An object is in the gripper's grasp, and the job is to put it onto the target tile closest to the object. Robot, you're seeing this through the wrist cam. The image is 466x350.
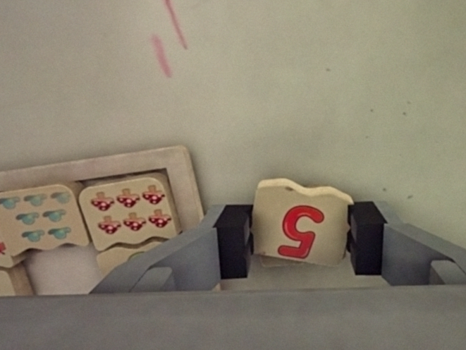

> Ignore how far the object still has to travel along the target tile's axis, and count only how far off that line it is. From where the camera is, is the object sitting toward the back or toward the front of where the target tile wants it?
front
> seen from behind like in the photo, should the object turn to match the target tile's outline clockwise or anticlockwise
anticlockwise
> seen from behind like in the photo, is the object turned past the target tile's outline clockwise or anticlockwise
clockwise
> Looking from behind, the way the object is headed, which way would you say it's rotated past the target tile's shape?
Clockwise.
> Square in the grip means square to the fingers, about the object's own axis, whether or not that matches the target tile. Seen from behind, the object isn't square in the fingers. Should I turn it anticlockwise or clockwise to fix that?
anticlockwise
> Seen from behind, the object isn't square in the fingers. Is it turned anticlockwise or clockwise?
clockwise
